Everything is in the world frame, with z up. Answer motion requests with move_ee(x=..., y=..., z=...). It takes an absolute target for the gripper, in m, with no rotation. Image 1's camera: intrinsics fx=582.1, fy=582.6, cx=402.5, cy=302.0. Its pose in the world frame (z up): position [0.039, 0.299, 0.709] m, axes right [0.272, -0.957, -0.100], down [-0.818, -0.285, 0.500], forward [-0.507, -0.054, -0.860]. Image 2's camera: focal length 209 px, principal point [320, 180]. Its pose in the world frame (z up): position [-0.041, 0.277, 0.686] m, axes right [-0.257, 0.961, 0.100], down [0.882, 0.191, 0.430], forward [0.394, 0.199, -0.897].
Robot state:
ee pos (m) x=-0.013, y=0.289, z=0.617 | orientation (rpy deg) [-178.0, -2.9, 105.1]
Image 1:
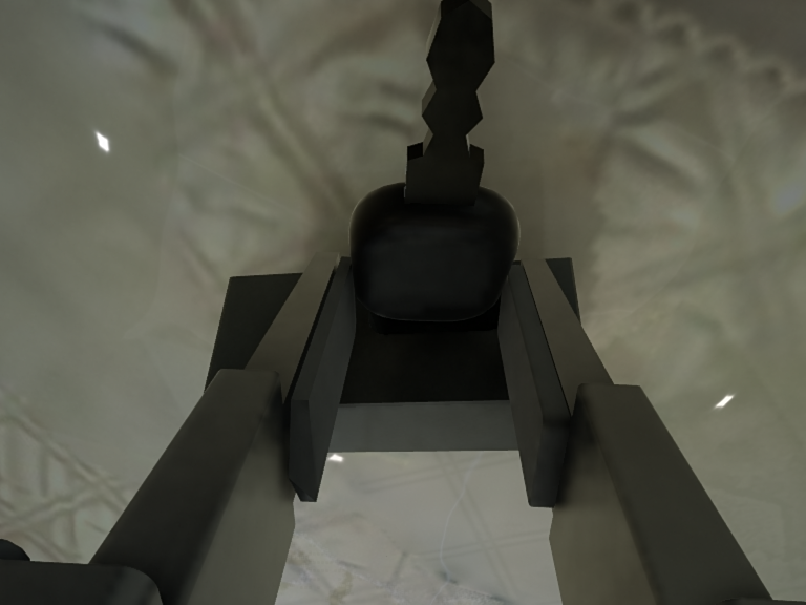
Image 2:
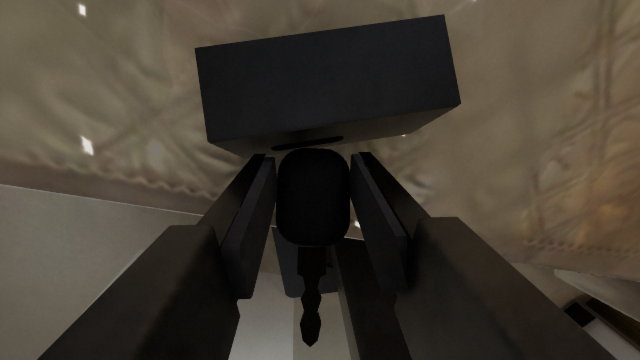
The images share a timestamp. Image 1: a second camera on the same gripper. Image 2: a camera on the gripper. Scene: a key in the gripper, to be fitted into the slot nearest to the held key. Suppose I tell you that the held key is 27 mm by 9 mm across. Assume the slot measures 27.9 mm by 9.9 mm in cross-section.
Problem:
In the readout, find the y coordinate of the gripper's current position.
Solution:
0.289 m
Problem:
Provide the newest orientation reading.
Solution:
[-178.0, -2.9, 105.1]
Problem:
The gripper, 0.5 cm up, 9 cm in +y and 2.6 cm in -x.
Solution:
move_ee(x=-0.039, y=0.379, z=0.622)
